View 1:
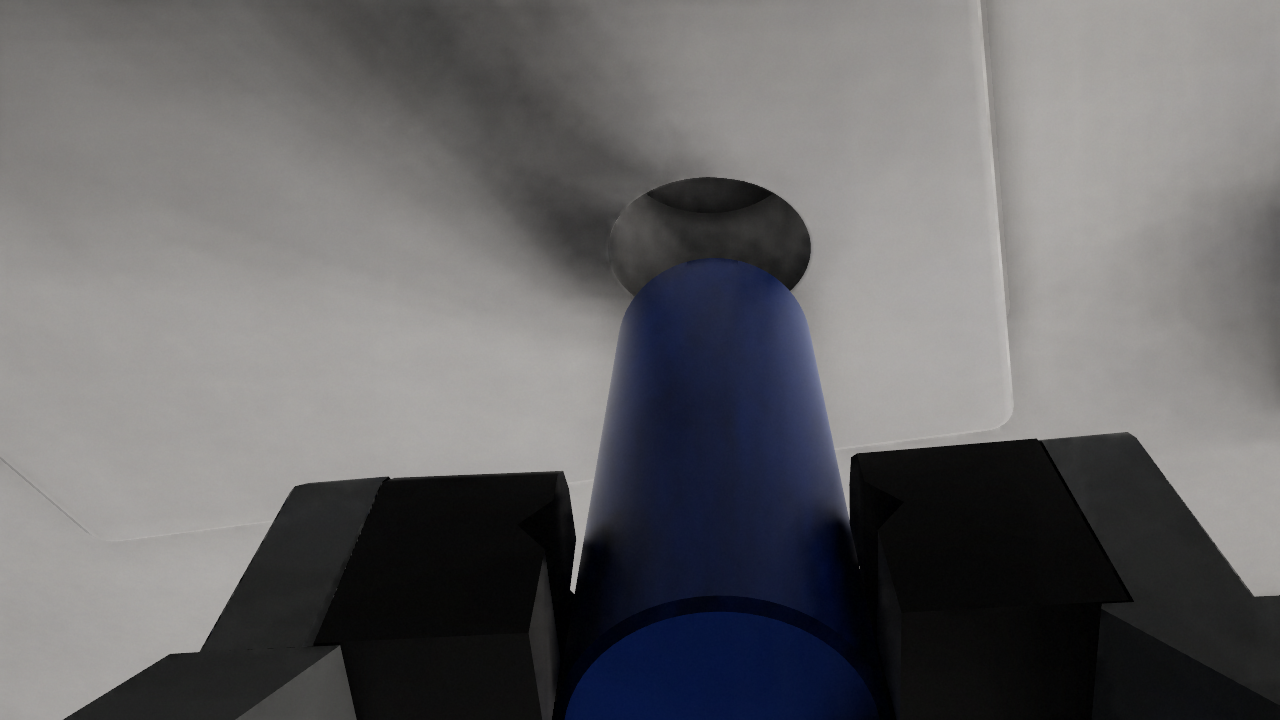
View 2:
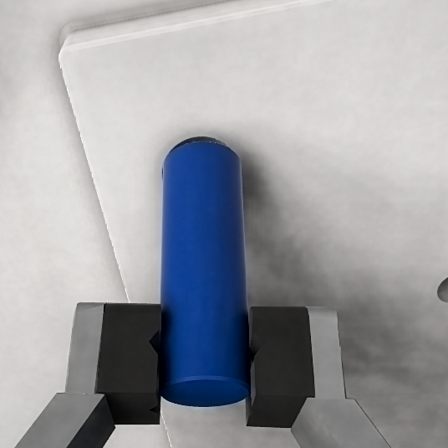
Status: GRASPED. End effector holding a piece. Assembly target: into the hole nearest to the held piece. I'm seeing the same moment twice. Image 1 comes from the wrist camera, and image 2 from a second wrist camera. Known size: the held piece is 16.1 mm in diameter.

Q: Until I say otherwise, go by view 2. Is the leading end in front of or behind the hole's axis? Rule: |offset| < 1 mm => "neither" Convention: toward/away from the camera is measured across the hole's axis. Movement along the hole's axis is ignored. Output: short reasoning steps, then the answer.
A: View 2: leading end at (202, 165), hole at (201, 173)
View 1: leading end at (713, 347), hole at (708, 253)
Let g be the gap along the axis, d the offset away from view 2's camera, and s the offset to the right in view 2
s ≈ 0.4 mm
In view 2 it looks -1.6 mm out along the axis: 0.43 g + 0.9 d = -1.6
In view 1 it looks 7.8 mm out along the axis: 0.72 g - 0.69 d + 0.13 s = 7.8
Solving: g = 6.2 mm, d = -4.7 mm
=> in front
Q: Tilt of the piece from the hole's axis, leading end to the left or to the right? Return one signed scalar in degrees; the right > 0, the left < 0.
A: 5
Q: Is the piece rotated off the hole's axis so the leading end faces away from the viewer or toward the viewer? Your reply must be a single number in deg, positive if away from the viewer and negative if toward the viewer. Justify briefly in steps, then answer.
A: If it were straight, the piece would be seen about 25° from end-on
It's seen about 52° from end-on
Its rear end leans 52 - 25 = 27° away from the viewer, so its leading end points toward the viewer
=> -27
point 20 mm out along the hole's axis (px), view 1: (707, 448)
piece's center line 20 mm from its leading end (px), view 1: (716, 459)
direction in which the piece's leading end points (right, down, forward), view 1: [0.05, -0.39, 0.92]
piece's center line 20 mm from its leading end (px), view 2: (203, 248)
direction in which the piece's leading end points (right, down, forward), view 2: [-0.01, -0.89, 0.45]
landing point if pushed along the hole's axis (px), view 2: (200, 153)
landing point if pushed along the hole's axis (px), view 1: (714, 292)
